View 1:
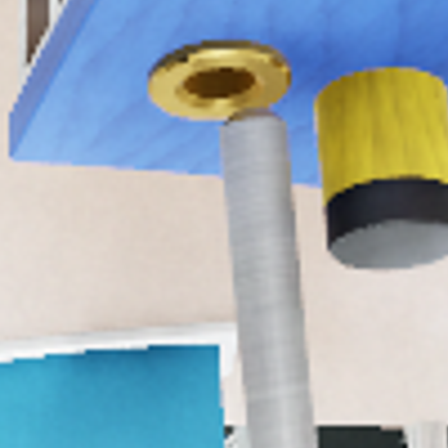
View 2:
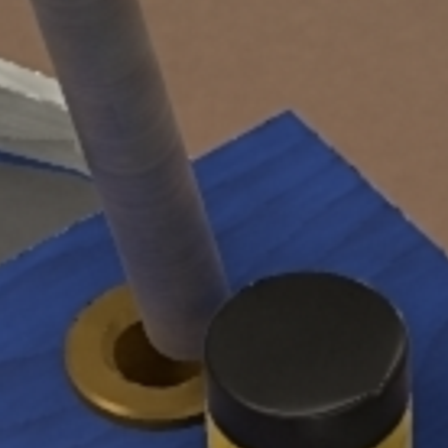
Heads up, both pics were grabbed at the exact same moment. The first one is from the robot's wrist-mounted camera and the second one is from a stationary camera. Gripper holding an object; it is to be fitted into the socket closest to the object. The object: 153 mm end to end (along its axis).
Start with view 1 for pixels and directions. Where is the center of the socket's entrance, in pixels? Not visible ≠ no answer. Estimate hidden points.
(220, 89)
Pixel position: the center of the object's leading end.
(251, 111)
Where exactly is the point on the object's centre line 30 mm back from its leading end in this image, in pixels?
(274, 359)
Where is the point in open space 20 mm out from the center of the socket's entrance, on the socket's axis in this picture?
(230, 240)
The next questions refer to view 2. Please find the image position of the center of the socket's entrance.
(160, 343)
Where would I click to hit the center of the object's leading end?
(194, 330)
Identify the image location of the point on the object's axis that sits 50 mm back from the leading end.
(92, 22)
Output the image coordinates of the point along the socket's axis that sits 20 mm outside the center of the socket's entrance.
(150, 182)
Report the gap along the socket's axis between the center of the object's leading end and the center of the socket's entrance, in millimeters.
3.4 mm
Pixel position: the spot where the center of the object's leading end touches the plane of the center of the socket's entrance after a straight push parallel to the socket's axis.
(196, 357)
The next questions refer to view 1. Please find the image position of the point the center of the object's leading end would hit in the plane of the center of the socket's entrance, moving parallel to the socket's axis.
(249, 86)
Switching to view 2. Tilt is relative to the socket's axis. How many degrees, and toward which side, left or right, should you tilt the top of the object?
8 degrees, right
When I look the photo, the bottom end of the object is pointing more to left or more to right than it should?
right
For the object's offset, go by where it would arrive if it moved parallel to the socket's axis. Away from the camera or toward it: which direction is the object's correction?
Away from the camera.
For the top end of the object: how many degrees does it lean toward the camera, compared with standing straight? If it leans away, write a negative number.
+14°
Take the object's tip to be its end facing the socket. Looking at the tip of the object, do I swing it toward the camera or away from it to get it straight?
Toward
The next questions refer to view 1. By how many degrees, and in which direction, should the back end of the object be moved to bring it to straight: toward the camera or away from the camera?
16°, toward the camera
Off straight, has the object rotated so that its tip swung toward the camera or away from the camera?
Toward the camera
